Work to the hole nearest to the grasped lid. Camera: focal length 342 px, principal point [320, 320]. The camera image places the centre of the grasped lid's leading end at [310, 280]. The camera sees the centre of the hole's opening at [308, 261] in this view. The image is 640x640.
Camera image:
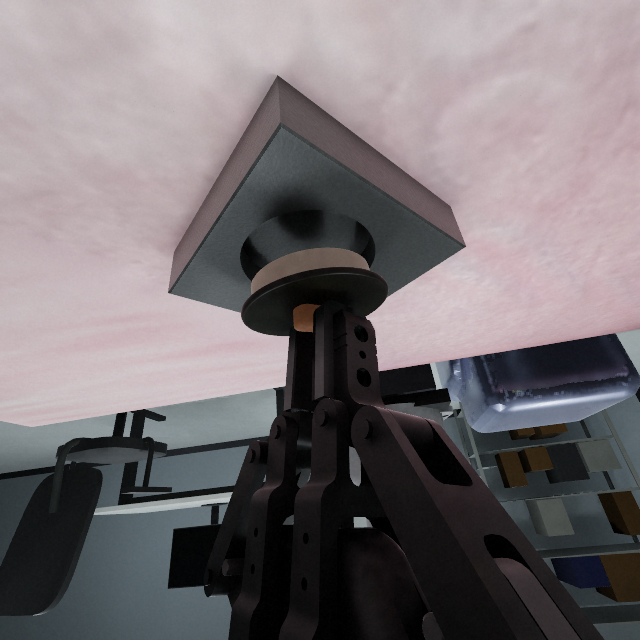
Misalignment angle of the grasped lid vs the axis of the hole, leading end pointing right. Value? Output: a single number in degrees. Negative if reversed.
-6

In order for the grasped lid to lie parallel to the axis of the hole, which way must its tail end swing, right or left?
left

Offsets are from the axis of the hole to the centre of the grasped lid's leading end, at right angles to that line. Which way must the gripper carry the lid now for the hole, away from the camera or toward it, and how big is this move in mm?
Away from the camera, 7 mm.

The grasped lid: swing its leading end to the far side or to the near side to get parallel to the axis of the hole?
far side

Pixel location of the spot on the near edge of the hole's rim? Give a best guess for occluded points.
[303, 210]

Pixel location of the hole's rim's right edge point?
[375, 255]

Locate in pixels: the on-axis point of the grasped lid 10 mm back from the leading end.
[314, 302]

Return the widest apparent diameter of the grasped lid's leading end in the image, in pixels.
119

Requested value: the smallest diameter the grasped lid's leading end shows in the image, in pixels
55

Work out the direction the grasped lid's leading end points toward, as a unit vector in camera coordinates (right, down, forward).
[-0.19, -0.92, 0.35]

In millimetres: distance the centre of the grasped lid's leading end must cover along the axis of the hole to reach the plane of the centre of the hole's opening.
16 mm

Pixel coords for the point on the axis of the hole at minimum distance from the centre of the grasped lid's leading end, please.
[311, 290]

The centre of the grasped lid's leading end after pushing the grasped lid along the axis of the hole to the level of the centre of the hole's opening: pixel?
[307, 251]
